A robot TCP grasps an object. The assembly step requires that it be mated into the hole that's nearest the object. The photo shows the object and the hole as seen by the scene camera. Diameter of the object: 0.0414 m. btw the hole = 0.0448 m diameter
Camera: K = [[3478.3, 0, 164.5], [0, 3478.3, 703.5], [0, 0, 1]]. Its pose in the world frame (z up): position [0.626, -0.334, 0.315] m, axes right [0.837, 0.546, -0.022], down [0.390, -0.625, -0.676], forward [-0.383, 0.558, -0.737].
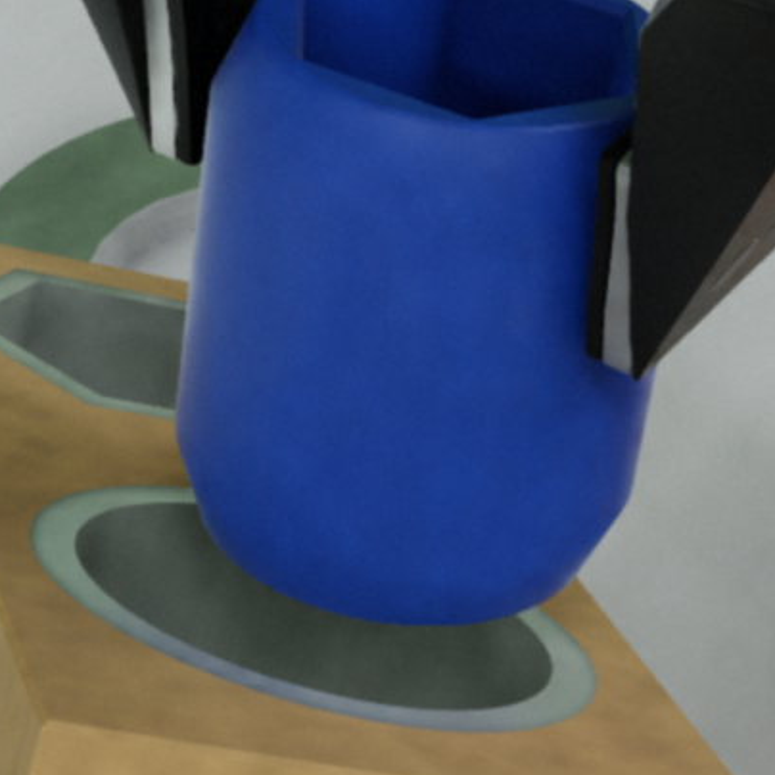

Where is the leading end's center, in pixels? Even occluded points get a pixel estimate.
[393, 517]

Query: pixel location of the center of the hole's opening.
[314, 601]

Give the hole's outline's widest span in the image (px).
495 px

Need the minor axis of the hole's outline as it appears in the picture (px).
160 px

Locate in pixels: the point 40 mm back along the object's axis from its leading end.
[454, 118]

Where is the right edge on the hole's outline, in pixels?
[552, 672]

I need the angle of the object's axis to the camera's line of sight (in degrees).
58 degrees

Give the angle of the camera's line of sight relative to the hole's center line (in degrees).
71 degrees

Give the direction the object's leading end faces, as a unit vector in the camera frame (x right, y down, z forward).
[-0.09, 0.81, 0.58]

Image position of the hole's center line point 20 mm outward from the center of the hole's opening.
[375, 396]

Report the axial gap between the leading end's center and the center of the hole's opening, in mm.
8.2 mm

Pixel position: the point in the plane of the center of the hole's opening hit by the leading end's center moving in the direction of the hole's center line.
[368, 598]

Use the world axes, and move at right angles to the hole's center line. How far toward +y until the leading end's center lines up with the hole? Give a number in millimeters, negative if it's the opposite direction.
-5.6

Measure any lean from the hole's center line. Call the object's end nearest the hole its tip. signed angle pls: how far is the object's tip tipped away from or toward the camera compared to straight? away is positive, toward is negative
+15°

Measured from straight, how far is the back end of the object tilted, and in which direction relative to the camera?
15°, toward the camera

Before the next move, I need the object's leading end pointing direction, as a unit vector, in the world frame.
[0.02, -0.23, -0.97]

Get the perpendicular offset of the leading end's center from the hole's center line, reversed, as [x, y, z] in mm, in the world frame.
[-2.4, -5.6, 3.2]

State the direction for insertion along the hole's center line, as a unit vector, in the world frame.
[0.00, -0.50, -0.87]

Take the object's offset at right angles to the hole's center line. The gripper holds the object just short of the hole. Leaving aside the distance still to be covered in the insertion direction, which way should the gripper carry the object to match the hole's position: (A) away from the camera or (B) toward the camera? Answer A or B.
B

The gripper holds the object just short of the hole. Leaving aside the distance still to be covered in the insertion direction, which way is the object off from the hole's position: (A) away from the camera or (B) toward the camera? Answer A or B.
A

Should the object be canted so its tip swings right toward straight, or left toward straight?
Left

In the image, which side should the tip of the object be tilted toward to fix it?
Left
